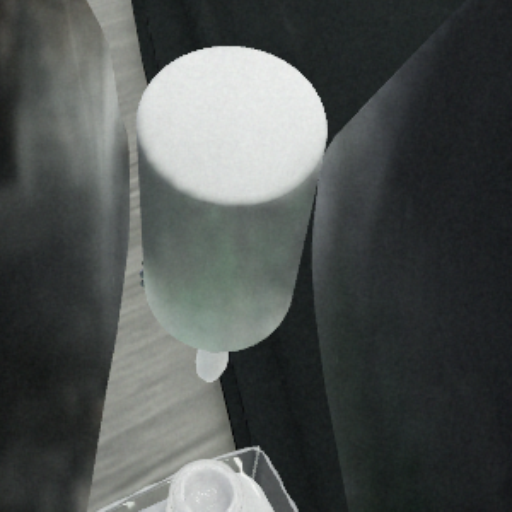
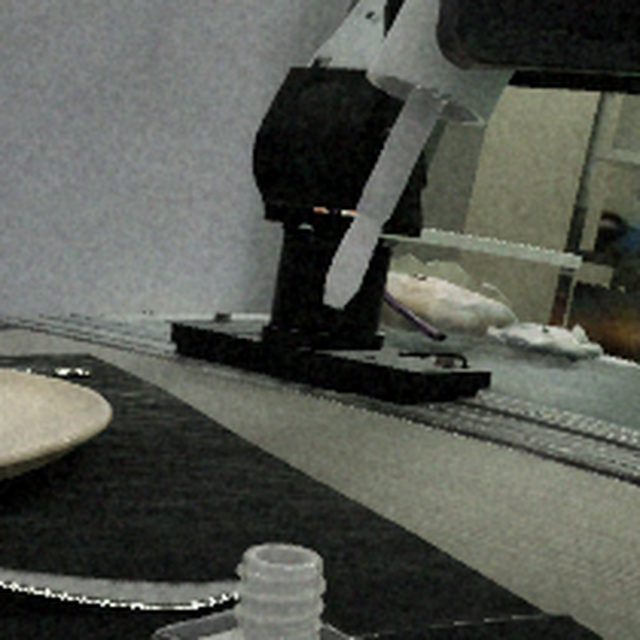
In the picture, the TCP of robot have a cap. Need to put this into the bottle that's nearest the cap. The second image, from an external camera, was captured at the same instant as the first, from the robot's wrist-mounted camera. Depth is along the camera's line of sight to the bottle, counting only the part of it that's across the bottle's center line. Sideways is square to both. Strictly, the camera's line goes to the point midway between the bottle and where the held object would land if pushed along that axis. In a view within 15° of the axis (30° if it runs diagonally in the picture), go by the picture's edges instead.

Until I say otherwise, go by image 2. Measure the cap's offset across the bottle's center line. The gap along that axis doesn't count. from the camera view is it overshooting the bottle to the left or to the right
to the right

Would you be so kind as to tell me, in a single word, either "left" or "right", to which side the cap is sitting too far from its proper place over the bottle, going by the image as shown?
right

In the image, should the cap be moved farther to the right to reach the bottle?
No

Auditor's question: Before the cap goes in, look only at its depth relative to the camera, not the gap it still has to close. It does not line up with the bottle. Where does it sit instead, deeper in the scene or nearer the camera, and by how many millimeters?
Nearer the camera, 1.5 mm

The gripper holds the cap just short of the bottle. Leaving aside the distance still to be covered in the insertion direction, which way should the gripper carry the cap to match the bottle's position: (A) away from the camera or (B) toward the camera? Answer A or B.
A

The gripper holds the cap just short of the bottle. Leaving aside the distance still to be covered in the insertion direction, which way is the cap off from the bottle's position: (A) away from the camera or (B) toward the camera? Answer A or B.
B

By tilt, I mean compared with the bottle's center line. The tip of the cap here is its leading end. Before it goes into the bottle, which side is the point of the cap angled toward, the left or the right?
It's angled toward the left.

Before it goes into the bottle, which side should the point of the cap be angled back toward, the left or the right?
It should be angled back toward the right.
